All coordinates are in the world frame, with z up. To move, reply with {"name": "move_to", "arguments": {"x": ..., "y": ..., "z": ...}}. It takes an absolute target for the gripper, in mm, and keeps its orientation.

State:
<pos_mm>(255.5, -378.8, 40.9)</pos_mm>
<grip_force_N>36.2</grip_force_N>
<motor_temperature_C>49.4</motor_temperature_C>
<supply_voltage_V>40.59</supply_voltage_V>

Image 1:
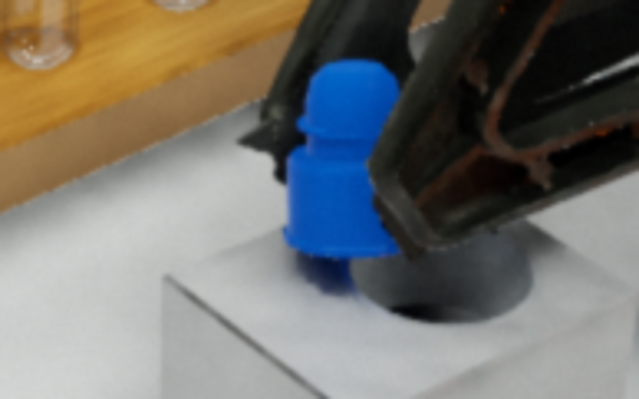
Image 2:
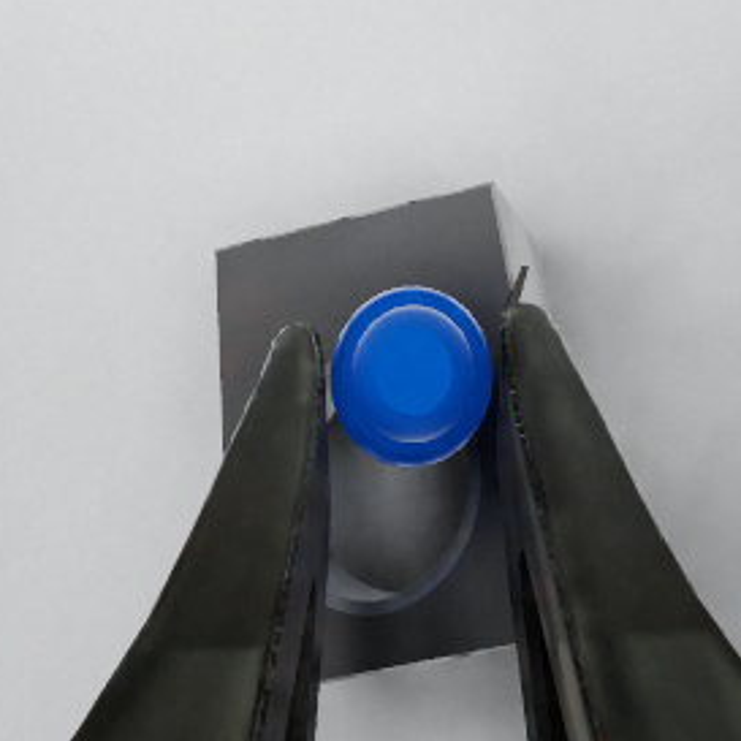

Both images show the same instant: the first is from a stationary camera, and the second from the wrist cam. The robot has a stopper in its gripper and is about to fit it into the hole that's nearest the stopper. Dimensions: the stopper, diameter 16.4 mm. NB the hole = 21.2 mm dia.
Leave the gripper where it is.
{"name": "move_to", "arguments": {"x": 255.5, "y": -378.8, "z": 40.9}}
